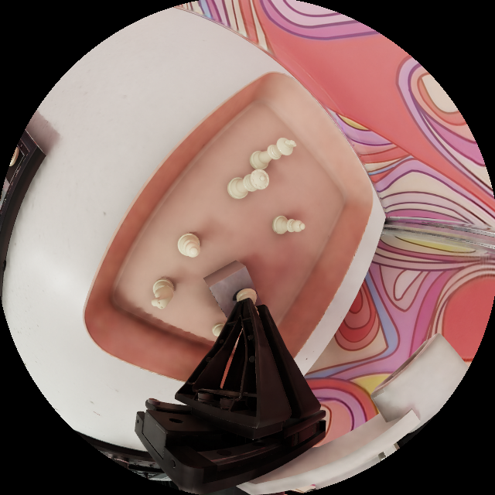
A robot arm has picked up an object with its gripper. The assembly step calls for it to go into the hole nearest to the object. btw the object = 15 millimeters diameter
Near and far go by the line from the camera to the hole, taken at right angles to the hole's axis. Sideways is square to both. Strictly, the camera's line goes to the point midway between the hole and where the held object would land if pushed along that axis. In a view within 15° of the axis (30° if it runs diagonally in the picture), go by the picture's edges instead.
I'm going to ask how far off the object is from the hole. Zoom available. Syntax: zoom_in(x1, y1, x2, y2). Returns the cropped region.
zoom_in(180, 230, 280, 330)
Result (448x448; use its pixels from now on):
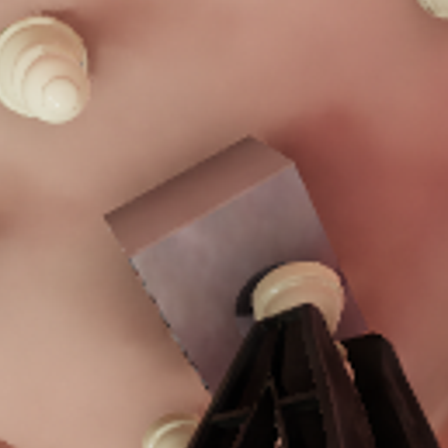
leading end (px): [296, 293]
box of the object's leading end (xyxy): [251, 260, 339, 324]
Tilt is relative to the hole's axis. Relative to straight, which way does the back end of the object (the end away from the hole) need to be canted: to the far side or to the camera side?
Camera side
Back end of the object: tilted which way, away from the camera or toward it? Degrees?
Away from the camera, 9°
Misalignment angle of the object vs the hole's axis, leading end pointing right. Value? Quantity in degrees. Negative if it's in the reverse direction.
20
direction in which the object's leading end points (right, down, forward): [-0.22, -0.48, 0.85]
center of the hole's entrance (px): [280, 306]
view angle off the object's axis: 47°
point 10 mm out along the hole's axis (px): [304, 330]
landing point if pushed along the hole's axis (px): [283, 281]
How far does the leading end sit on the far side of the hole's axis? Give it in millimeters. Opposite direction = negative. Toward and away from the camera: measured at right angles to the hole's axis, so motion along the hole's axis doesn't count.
-3.3
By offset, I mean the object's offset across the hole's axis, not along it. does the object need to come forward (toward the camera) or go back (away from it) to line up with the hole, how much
back, 3.3 mm
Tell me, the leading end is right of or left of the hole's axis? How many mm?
3.5 mm right
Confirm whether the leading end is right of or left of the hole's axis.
right
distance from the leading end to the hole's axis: 4.8 mm
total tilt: 22°
